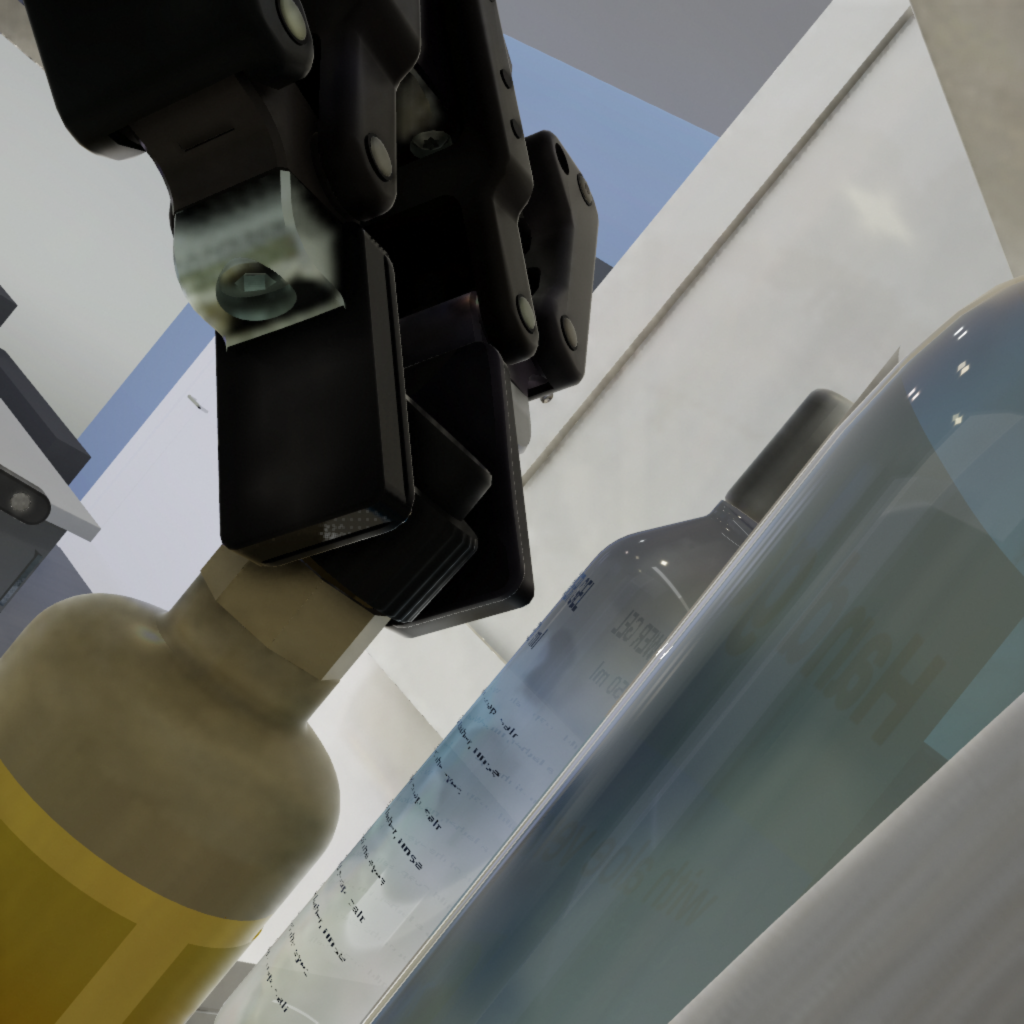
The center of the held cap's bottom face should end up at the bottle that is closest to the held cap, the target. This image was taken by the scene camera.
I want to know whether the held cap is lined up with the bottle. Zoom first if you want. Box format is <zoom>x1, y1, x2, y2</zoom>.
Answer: <zoom>180, 350, 530, 700</zoom>
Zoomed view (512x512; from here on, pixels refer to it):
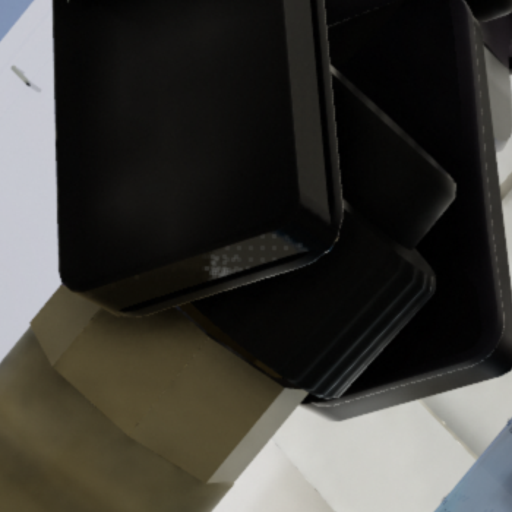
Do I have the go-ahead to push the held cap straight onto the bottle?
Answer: No. Swing the held cap's top 3° left, pivoting on its lower end. Then push it straight on.
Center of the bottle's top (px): (210, 311)
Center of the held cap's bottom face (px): (217, 292)
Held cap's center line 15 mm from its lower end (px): (336, 162)
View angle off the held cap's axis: 81°
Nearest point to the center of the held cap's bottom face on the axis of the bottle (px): (223, 295)
